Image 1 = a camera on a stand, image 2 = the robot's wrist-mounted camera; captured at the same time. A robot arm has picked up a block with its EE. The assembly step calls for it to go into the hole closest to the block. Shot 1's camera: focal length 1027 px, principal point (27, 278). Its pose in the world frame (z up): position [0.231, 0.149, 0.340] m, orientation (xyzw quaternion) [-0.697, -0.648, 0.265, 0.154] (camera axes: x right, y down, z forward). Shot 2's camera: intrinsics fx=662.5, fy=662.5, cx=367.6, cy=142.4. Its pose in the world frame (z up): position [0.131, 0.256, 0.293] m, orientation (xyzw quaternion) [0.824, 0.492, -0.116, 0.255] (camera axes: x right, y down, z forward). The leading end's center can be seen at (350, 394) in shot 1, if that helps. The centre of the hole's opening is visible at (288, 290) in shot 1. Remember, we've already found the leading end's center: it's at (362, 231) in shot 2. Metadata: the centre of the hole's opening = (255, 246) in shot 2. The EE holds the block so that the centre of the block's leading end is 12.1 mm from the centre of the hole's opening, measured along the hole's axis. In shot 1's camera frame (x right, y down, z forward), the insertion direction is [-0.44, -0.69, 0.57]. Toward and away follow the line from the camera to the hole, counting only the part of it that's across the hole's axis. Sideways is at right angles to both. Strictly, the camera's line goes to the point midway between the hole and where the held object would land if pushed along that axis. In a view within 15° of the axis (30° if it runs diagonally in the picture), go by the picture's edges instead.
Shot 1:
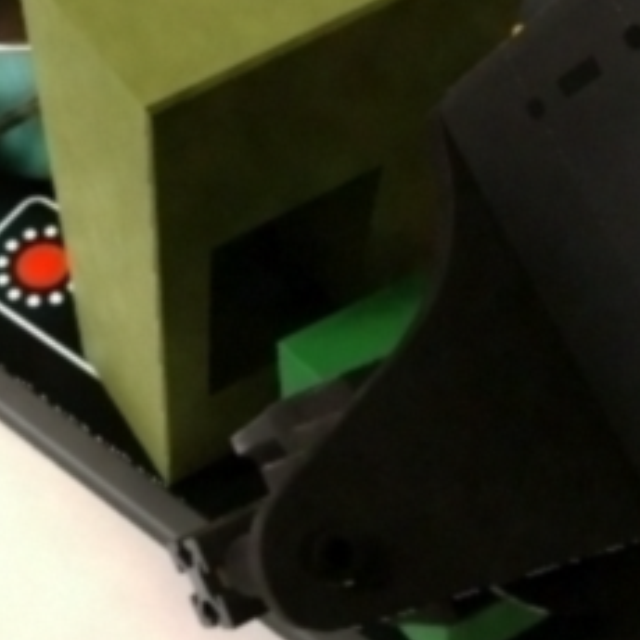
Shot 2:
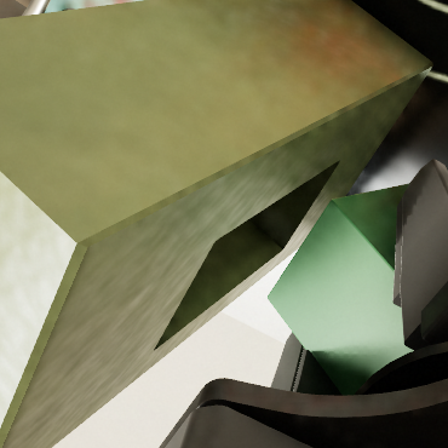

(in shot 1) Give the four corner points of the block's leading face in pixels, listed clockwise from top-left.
(275, 340), (418, 268), (413, 440), (289, 507)
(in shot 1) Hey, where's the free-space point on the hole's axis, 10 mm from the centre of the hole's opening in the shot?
(328, 338)
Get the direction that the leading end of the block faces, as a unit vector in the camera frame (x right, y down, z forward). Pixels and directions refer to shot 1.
[-0.41, -0.50, 0.76]
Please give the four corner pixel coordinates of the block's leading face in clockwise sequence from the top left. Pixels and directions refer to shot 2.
(330, 197), (445, 174), (384, 255), (264, 297)
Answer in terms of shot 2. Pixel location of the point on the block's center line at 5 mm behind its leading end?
(378, 249)
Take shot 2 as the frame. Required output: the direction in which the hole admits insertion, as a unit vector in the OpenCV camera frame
[-0.77, -0.62, 0.18]
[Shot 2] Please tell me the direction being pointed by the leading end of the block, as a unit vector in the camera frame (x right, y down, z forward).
[-0.63, -0.65, 0.42]
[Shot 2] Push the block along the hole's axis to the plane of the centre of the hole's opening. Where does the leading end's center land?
(316, 193)
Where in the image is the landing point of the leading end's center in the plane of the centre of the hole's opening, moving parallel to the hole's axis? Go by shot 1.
(305, 339)
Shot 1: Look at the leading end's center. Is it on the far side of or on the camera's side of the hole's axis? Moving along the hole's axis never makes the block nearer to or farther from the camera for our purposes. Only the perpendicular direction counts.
Far side
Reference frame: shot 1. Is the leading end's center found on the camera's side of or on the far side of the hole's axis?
Far side
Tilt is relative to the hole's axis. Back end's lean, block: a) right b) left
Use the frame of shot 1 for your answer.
a
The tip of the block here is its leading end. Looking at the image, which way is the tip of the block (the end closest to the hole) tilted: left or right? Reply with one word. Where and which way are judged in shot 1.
left
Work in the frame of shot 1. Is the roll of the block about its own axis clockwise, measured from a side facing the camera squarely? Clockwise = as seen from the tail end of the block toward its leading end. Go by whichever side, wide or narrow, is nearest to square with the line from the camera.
Yes
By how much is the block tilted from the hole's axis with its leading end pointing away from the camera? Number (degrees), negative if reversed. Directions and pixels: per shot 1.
14
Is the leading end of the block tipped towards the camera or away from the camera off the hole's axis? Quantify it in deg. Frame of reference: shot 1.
Away, 14°
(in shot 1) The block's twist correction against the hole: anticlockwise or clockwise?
The twist correction is anticlockwise.
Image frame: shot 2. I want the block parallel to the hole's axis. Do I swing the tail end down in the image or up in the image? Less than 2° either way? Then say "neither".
Up
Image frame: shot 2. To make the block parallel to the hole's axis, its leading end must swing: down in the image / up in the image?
Down
